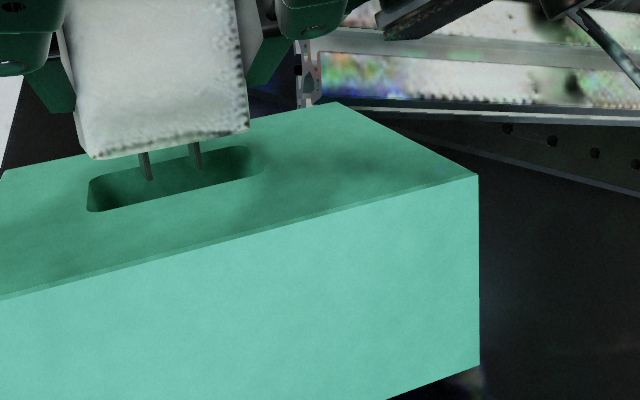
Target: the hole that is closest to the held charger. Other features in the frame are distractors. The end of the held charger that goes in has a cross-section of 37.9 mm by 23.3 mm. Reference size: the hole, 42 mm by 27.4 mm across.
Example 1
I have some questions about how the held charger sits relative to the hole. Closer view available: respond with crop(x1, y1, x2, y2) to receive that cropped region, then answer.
crop(80, 0, 380, 300)
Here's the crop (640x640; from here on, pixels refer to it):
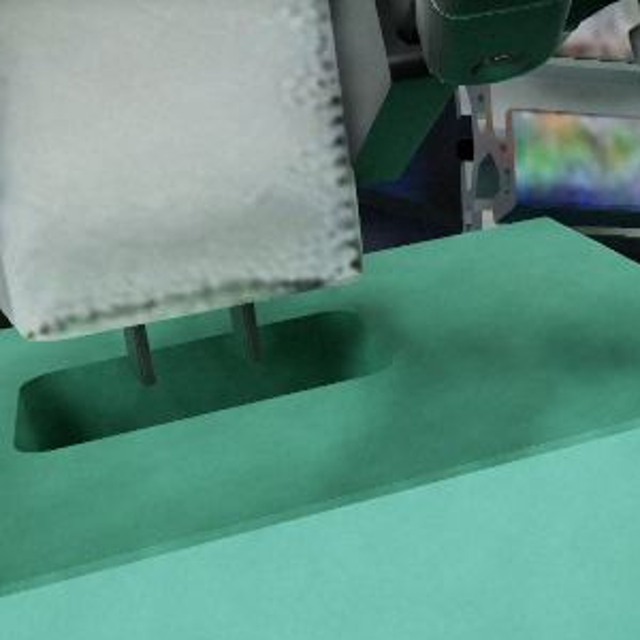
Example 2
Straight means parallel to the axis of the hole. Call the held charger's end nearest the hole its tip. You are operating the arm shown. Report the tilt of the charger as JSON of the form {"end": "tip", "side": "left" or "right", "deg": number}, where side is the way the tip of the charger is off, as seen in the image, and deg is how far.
{"end": "tip", "side": "left", "deg": 4}
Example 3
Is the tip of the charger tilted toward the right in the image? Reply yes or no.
no
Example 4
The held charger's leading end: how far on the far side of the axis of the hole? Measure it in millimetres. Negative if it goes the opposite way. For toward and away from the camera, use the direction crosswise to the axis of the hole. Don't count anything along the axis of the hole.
-0.4
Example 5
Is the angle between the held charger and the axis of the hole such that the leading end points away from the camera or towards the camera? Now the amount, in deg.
Towards, 3°
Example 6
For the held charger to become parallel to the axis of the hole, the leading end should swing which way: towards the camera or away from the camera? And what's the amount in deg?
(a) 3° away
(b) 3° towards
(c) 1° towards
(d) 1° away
a
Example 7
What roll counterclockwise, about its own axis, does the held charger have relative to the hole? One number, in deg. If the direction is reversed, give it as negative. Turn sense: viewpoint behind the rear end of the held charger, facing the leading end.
+11
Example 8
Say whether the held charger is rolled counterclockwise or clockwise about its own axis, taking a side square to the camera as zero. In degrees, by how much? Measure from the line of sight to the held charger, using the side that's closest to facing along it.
Counterclockwise, 14°
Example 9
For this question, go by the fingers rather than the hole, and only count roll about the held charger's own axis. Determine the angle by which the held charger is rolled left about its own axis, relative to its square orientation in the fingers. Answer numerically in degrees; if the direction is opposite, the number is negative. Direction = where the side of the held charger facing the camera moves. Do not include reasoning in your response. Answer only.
-11
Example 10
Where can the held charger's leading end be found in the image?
(197,368)
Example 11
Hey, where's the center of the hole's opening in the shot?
(202,373)
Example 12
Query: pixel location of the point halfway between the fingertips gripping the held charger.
(164,129)
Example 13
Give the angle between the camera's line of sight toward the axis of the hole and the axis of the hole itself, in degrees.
71°
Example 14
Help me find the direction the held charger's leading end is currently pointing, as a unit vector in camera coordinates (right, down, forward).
[0.07, 0.94, 0.34]
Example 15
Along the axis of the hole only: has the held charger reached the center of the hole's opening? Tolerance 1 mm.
Yes
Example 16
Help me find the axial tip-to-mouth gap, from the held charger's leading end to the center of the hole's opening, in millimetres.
0.8 mm
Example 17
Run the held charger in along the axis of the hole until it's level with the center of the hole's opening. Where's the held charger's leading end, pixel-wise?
(199,374)
